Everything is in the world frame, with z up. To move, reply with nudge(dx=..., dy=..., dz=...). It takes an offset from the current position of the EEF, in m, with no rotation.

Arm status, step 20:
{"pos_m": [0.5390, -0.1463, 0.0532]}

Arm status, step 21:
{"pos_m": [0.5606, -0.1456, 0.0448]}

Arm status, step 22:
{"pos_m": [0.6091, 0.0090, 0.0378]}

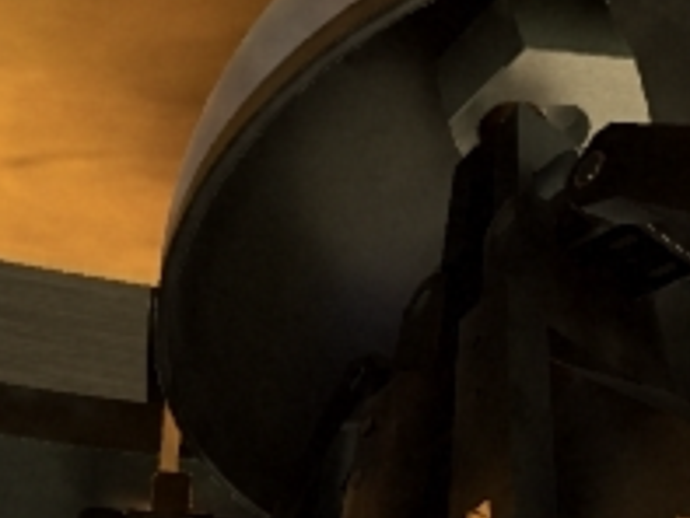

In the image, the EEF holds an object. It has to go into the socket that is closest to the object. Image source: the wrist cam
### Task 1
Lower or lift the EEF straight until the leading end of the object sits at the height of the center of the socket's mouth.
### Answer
nudge(dx=0.0000, dy=0.0000, dz=-0.0019)

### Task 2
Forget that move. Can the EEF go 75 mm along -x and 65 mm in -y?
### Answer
nudge(dx=-0.0750, dy=-0.0650, dz=0.0000)
